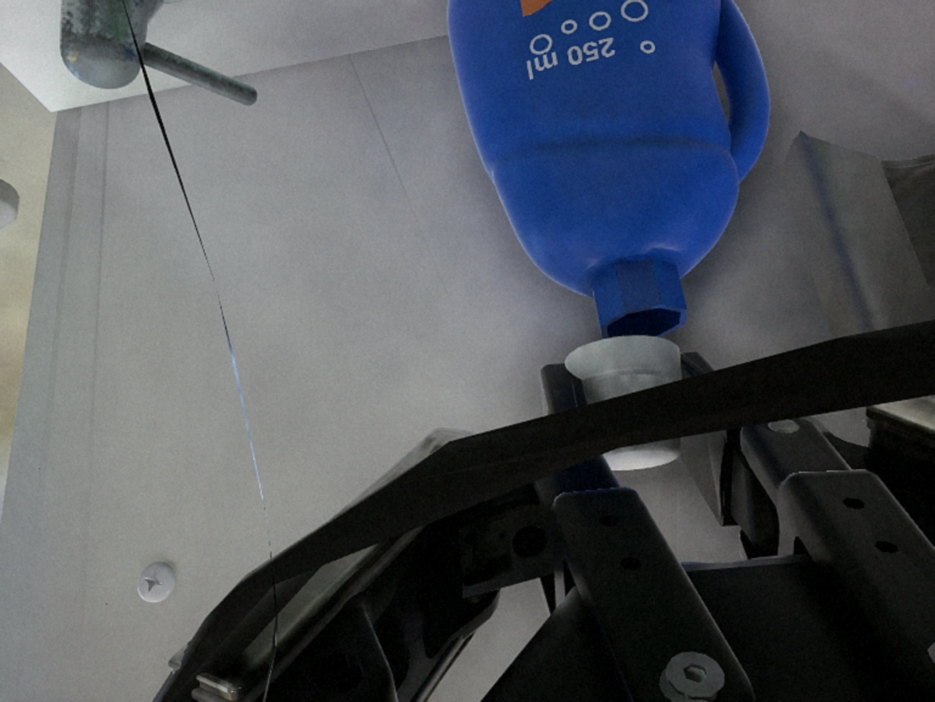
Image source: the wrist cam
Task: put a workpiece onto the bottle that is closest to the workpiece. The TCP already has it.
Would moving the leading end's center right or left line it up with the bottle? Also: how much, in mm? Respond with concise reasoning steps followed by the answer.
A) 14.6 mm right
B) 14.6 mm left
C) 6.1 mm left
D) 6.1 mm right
Leading end at [621, 356], bottle at [643, 325]
Gap along the axis ≈ 5.6 mm
Pushed straight on, it lands at [616, 333]
Its miss has a component of 28.0 px left
Scale that way ≈ 4.61 px/mm
Offset = 28.0 / 4.61 = 6.1 mm
So: D

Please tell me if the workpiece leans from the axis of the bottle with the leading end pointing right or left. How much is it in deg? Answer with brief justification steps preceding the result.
Leading end at [621, 356]
20 mm back along its center line: [633, 444]
If it were straight, that would be at [639, 443]
The difference has a component of 5.2 px left
At about 4.84 px/mm, that's 5.2 / 4.84 = 1.1 mm
Its back end leans asin(1.1 / 20) = 3° that way, so its leading end points right
So: 3° right

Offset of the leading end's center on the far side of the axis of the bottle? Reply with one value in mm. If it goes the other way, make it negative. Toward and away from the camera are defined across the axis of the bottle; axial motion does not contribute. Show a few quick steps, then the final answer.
Leading end at [621, 356], bottle at [643, 325]
Gap along the axis ≈ 5.6 mm
Pushed straight on, it lands at [616, 333]
Its miss has a component of 2.4 px away from the camera
Scale that way ≈ 1.69 px/mm
Offset = 2.4 / 1.69 = 1.4 mm
So: 1.4
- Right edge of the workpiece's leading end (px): [680, 347]
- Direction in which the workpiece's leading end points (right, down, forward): [-0.06, -0.93, 0.37]
